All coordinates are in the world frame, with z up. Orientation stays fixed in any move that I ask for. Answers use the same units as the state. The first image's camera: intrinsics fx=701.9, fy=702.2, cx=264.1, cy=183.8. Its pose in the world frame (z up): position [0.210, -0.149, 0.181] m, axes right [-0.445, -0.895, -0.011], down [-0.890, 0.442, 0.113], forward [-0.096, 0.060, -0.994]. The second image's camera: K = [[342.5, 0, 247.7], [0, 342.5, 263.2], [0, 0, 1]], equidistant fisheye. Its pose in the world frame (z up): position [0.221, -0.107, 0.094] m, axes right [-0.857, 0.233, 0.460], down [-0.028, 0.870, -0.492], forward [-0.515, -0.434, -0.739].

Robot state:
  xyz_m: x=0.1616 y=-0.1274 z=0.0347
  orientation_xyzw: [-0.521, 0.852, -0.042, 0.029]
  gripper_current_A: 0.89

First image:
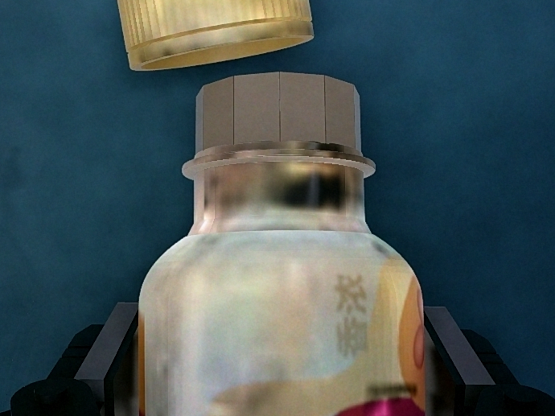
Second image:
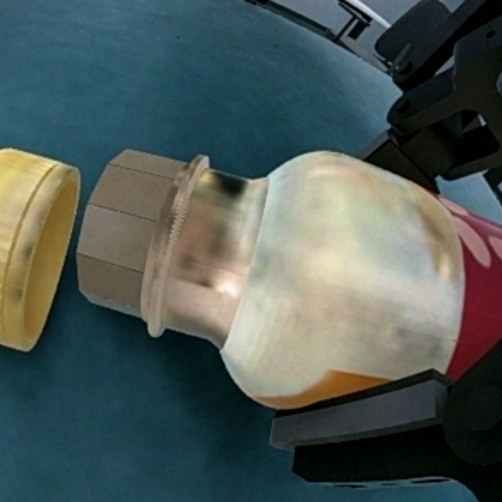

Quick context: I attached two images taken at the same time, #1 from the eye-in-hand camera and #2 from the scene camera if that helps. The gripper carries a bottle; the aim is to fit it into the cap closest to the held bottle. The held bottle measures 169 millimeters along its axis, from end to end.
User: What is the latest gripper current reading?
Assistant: 0.89 A
